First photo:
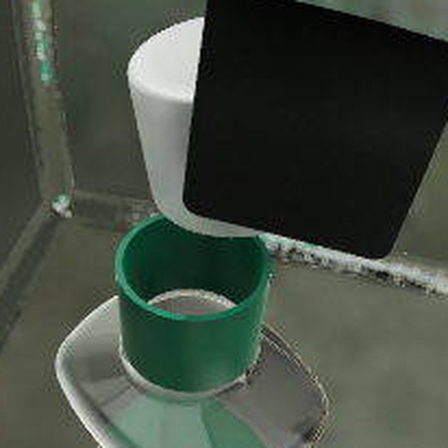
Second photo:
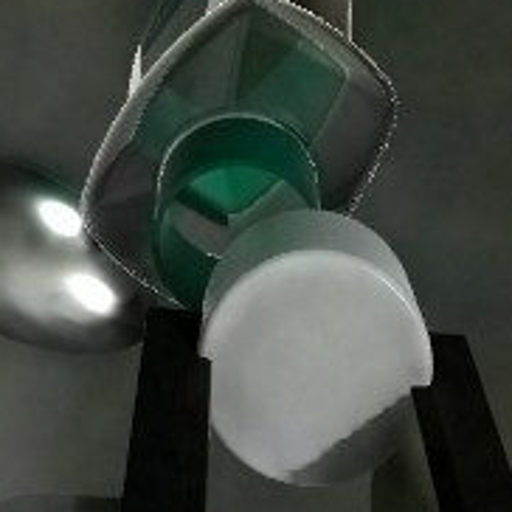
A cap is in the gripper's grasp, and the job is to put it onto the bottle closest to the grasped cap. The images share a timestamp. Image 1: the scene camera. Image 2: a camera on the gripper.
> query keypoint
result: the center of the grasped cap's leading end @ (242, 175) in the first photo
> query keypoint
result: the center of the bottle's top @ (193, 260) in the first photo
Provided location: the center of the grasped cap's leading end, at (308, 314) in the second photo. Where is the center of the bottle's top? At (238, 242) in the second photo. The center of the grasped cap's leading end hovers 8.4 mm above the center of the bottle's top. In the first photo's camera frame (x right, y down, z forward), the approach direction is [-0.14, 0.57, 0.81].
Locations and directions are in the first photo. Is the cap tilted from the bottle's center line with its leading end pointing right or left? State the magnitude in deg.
10° right
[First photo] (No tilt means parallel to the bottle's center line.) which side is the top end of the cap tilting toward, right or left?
left
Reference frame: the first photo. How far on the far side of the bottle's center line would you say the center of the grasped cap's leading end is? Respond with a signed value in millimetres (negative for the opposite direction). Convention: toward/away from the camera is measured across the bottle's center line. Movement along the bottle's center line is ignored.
7
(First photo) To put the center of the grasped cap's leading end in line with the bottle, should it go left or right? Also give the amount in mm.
5 mm left
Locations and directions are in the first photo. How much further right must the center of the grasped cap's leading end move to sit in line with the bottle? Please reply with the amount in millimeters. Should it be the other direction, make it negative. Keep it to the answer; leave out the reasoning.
-5
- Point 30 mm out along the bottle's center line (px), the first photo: (206, 47)
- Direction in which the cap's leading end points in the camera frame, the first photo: [0.03, 0.56, 0.83]
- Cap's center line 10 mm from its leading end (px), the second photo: (311, 343)
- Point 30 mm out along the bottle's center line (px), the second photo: (237, 371)
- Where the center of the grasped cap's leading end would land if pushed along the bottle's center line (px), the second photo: (304, 281)
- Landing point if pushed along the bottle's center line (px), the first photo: (237, 224)
